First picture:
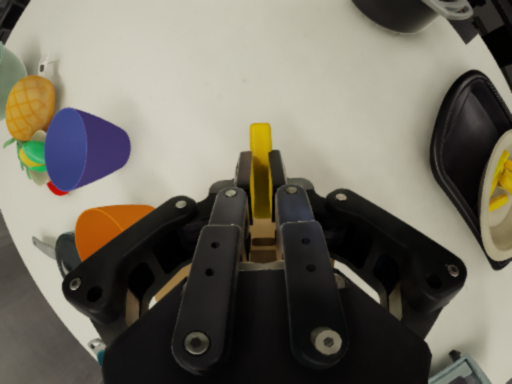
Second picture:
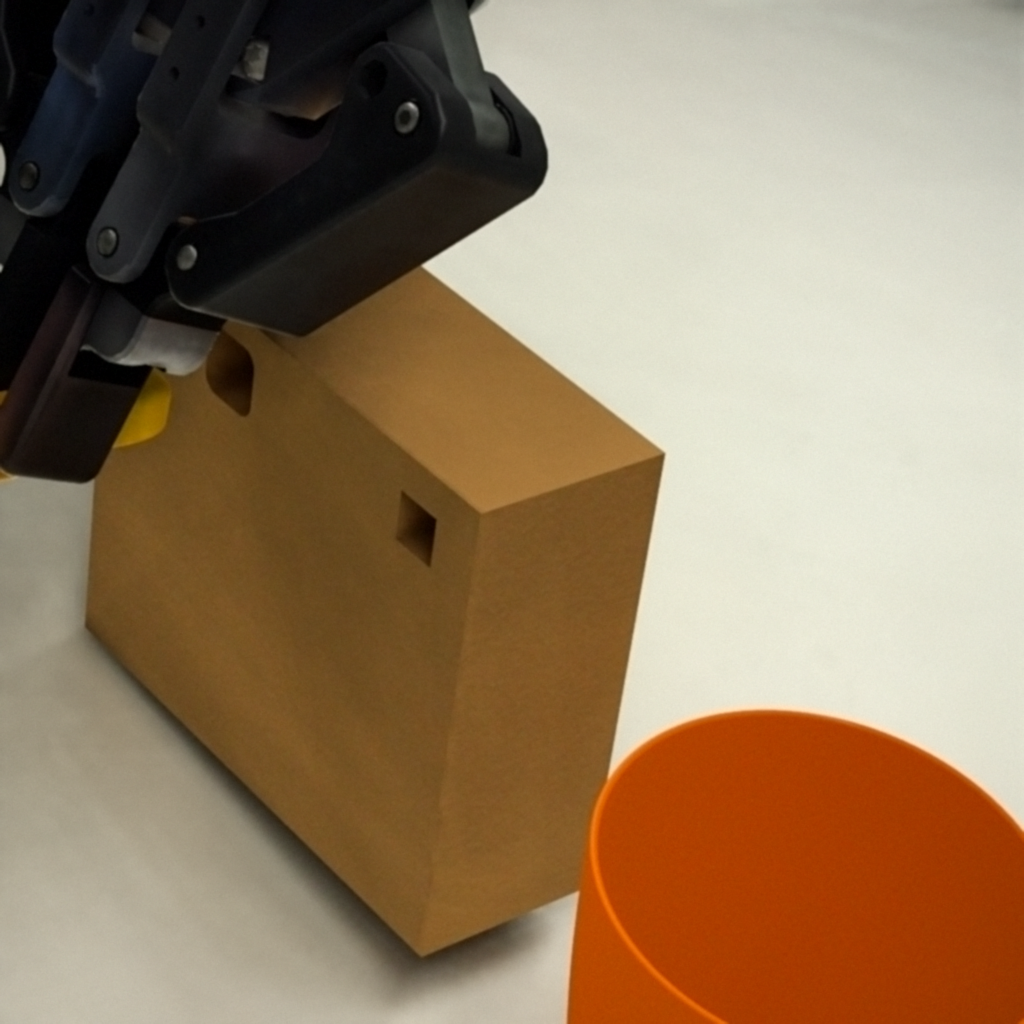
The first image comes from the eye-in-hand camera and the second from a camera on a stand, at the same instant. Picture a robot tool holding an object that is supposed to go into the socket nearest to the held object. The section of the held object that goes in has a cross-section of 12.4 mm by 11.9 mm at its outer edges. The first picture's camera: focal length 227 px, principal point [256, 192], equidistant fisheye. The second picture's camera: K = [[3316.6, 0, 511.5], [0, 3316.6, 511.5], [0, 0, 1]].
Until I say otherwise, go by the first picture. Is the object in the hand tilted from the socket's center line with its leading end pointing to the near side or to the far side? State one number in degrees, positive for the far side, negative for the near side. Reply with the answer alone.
+1
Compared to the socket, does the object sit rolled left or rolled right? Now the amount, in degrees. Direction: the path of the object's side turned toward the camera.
6° left
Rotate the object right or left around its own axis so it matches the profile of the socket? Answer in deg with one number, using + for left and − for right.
-6
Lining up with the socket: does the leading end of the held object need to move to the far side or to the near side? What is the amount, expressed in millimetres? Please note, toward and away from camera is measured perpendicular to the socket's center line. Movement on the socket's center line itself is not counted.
0.3 mm to the near side
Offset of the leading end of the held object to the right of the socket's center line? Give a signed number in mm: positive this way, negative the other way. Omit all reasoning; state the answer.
+0.1
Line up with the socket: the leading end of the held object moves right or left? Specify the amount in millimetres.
0.1 mm left
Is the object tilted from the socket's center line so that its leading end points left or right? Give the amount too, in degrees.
1° right
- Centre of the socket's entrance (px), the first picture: [263, 241]
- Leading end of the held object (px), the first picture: [263, 217]
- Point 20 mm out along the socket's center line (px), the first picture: [263, 209]
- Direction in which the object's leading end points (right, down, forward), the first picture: [0.04, 0.98, 0.18]
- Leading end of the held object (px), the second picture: [156, 392]
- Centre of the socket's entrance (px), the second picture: [229, 370]
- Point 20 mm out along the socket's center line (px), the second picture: [133, 398]
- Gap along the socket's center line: 15.2 mm
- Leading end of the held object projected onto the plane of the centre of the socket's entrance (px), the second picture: [229, 372]
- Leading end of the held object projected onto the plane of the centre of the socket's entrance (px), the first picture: [263, 241]
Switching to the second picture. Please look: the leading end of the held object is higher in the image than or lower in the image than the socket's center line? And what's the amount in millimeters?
0.2 mm lower
